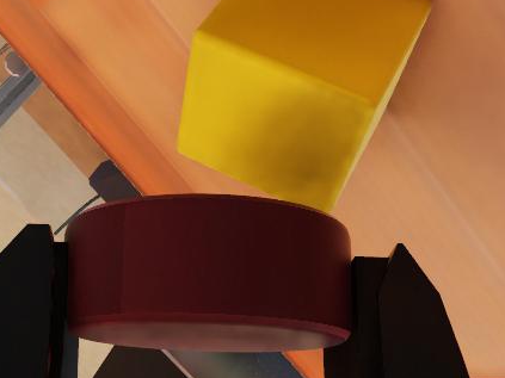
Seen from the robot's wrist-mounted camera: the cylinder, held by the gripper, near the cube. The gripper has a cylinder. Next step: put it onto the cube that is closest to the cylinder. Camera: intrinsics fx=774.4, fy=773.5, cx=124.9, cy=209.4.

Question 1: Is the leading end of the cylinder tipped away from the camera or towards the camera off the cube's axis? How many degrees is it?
Towards, 17°
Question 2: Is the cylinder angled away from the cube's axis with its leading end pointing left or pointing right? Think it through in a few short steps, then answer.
Leading end at [205, 229]
10 mm back along its center line: [203, 294]
If it were straight, that would be at [173, 277]
The difference has a component of 35.1 px right
At about 6.88 px/mm, that's 35.1 / 6.88 = 5.1 mm
Its back end leans asin(5.1 / 10) = 31° that way, so its leading end points left
Answer: Left
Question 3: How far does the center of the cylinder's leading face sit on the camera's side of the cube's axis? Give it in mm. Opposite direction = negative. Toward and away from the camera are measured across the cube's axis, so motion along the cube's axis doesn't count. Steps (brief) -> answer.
Leading end at [205, 229], cube at [262, 133]
Gap along the axis ≈ 20.0 mm
Pushed straight on, it lands at [259, 144]
Its miss has a component of 10.3 px away from the camera
Scale that way ≈ 4.09 px/mm
Offset = 10.3 / 4.09 = 2.5 mm
Answer: -2.5
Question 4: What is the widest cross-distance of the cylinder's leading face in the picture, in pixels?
282 px
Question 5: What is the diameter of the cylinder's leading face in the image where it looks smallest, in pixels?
68 px
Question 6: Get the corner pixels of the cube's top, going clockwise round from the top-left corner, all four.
[192, 31], [375, 108], [323, 223], [173, 152]
